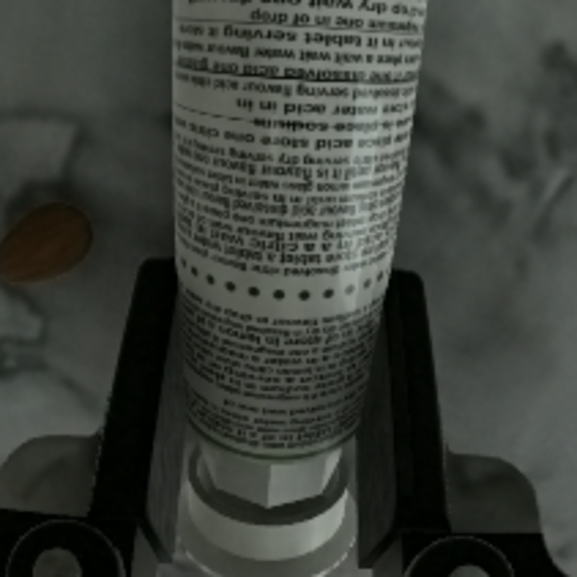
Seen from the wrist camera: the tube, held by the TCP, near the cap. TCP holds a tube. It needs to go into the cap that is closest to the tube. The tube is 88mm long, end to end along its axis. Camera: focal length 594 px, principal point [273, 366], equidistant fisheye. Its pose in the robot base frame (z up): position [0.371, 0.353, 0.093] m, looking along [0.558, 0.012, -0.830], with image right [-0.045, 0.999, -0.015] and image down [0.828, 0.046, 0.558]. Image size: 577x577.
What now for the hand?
Swing the tube's back end 4° further from the camera, pivoting on its leading end. Shift the tube 0.002 m further from the camera. Then push it straight in.
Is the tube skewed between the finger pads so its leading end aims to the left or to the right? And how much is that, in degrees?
Right, 1°
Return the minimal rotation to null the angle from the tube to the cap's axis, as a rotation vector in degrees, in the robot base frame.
[0, -4, 0]
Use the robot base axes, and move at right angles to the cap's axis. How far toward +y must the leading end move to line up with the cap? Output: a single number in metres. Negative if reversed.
0.000
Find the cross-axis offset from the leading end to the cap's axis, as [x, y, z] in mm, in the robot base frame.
[0.1, -0.2, -1.6]
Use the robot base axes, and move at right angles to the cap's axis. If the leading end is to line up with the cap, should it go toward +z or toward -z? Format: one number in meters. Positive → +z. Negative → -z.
-0.002
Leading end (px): [270, 455]
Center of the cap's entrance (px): [268, 467]
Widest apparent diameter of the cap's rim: 141 px
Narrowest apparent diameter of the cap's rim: 94 px
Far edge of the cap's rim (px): [270, 423]
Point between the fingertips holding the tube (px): [280, 297]
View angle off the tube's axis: 45°
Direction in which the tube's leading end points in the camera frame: [-0.05, 0.81, 0.59]
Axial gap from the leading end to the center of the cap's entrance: 0.004 m
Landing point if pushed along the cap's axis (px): [269, 473]
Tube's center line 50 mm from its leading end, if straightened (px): [286, 157]
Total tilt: 4°
